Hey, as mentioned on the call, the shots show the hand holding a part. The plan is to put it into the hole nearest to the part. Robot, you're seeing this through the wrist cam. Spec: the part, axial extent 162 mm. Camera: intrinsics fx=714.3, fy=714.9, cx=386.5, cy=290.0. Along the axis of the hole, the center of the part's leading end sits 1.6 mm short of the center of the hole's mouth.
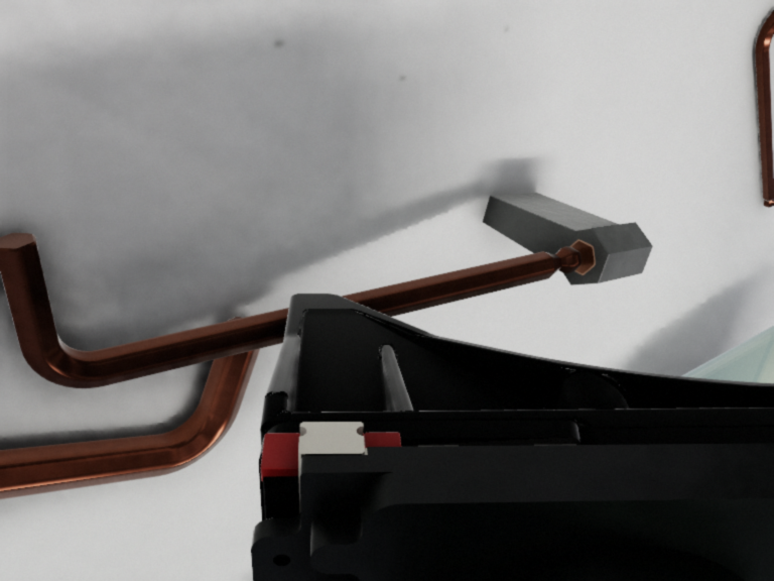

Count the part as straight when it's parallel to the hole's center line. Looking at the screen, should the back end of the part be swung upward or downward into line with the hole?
upward
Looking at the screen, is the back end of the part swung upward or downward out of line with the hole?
downward
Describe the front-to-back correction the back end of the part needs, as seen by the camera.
Leaning toward the camera
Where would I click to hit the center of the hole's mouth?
(580, 257)
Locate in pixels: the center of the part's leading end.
(577, 257)
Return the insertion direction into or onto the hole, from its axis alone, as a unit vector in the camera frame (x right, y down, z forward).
[0.74, -0.13, 0.66]
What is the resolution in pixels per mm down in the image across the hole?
3.1
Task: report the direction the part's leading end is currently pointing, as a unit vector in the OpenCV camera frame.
[0.89, -0.19, 0.42]
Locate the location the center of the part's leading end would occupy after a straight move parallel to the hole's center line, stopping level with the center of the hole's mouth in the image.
(580, 257)
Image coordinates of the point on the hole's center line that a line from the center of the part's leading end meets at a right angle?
(577, 257)
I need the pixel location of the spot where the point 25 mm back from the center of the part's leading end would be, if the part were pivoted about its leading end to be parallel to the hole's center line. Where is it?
(530, 266)
